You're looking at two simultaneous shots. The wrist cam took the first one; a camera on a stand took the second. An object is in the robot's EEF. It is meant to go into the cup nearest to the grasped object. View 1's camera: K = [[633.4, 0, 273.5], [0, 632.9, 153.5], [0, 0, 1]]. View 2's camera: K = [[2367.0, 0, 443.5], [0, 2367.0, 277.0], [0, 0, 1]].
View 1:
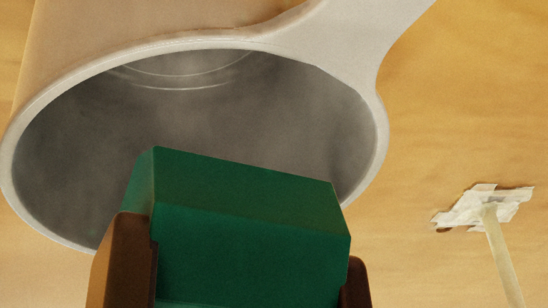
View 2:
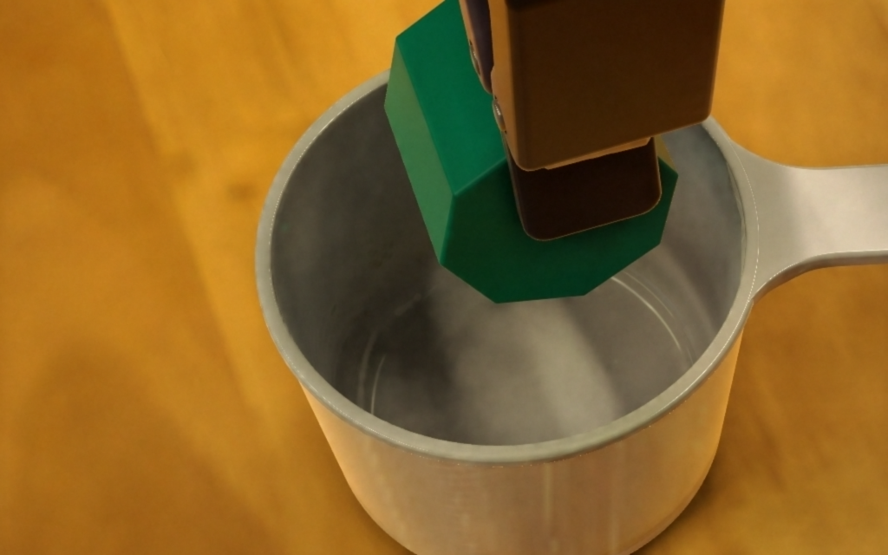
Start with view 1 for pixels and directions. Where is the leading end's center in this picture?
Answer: (211, 198)

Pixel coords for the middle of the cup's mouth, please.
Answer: (203, 177)

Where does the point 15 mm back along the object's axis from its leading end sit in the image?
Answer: (218, 246)

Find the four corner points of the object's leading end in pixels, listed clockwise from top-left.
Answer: (139, 148), (303, 182), (273, 241), (117, 214)

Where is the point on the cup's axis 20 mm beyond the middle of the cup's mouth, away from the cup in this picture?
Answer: (214, 256)

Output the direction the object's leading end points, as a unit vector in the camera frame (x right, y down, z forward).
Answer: [-0.18, -0.60, 0.78]

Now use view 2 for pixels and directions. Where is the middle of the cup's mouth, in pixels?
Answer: (506, 236)

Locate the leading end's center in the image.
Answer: (508, 220)

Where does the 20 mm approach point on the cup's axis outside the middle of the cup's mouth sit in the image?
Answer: (498, 168)

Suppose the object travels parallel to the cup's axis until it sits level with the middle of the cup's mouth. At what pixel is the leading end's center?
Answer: (511, 240)

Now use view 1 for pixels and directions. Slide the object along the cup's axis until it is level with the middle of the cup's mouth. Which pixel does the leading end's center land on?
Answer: (208, 176)

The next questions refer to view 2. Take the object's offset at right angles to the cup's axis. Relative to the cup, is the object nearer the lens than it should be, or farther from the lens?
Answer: Nearer

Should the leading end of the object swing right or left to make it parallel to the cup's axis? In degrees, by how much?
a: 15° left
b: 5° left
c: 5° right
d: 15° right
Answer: d

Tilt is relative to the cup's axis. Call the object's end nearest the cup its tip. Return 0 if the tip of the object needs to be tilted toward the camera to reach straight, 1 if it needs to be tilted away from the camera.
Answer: 1
